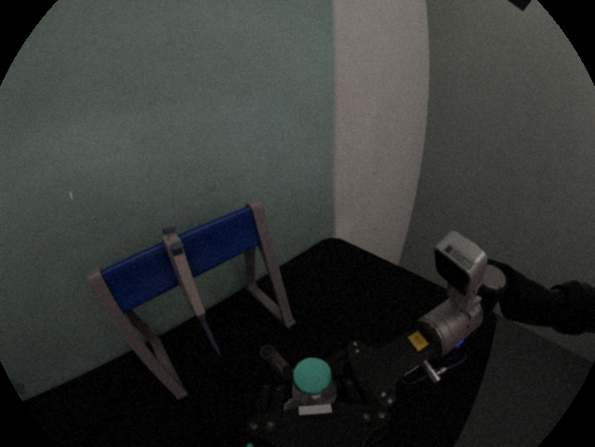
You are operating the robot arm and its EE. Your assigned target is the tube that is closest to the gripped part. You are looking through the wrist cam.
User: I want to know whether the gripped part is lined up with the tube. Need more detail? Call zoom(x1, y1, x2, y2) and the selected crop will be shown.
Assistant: zoom(270, 330, 370, 430)
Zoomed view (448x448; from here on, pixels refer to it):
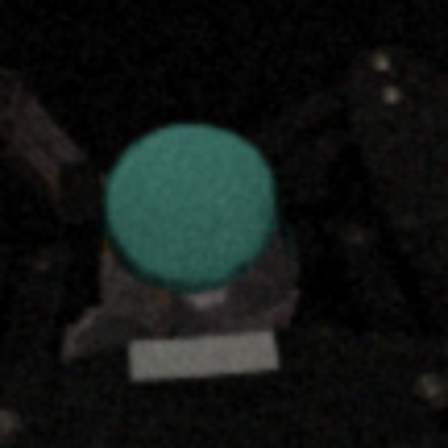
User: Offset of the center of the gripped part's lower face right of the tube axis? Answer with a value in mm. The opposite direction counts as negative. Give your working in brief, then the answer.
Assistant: Leading end at [189, 214], tube at [237, 263]
Gap along the axis ≈ 20.9 mm
Pushed straight on, it lands at [186, 246]
Its miss has a component of 53.4 px left
Scale that way ≈ 4.7 px/mm
Offset = 53.4 / 4.7 = 11.4 mm
Answer: -11.4
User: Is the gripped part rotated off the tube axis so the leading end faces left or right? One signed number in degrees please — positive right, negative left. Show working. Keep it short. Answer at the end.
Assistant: Leading end at [189, 214]
10 mm back along its center line: [190, 205]
If it were straight, that would be at [190, 197]
The difference has a component of 1.2 px right
At about 5.3 px/mm, that's 1.2 / 5.3 = 0.2 mm
Its upper end leans asin(0.2 / 10) = 1° that way, so its leading end points left
Answer: -1
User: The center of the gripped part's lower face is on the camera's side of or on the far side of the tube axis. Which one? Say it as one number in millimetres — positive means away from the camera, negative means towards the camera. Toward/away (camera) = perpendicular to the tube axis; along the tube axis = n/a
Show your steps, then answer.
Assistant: Leading end at [189, 214], tube at [237, 263]
Gap along the axis ≈ 20.9 mm
Pushed straight on, it lands at [186, 246]
Its miss has a component of 11.3 px away from the camera
Scale that way ≈ 4.12 px/mm
Offset = 11.3 / 4.12 = 2.7 mm
Answer: 2.7
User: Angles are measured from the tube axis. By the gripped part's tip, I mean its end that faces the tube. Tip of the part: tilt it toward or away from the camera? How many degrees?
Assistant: Toward, 10°
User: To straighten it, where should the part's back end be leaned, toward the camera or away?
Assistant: It should be leaned away from the camera.
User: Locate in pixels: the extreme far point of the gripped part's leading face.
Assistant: [201, 137]
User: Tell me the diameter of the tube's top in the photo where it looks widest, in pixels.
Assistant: 132 px
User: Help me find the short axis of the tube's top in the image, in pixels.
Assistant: 115 px
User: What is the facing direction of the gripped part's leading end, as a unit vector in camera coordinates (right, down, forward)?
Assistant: [0.03, 0.76, 0.65]
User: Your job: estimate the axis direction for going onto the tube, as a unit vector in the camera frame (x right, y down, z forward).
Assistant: [0.02, 0.86, 0.50]
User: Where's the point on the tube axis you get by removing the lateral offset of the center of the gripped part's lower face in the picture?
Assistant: [244, 233]
